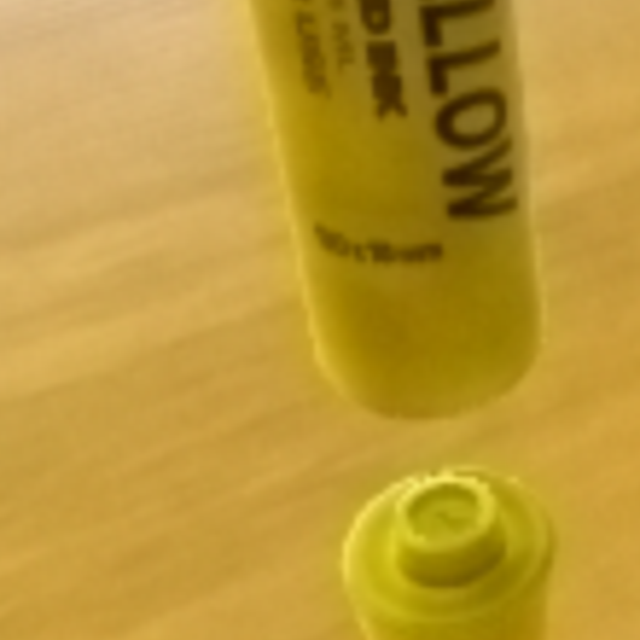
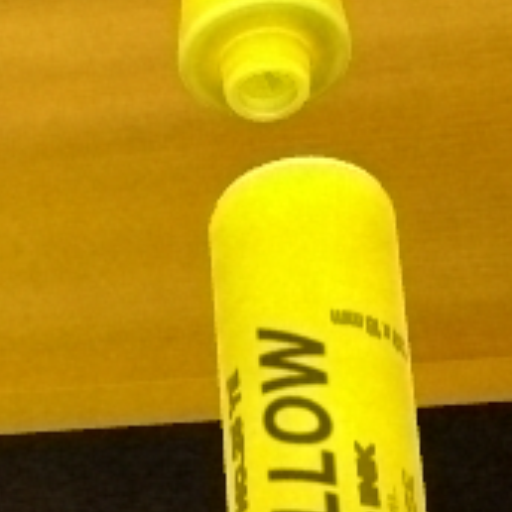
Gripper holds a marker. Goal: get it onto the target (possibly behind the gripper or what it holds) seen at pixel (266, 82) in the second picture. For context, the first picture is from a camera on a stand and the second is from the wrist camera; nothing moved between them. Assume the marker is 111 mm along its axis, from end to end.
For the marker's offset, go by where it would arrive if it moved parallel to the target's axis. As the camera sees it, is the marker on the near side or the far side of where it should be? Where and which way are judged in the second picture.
the near side

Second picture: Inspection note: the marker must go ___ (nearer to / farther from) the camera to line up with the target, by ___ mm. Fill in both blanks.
Farther from, 3 mm

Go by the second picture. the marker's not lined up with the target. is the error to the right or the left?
to the right

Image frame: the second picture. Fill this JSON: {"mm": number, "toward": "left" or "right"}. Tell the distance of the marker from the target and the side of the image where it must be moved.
{"mm": 2, "toward": "left"}

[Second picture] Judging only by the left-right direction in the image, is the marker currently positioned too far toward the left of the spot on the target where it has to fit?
No
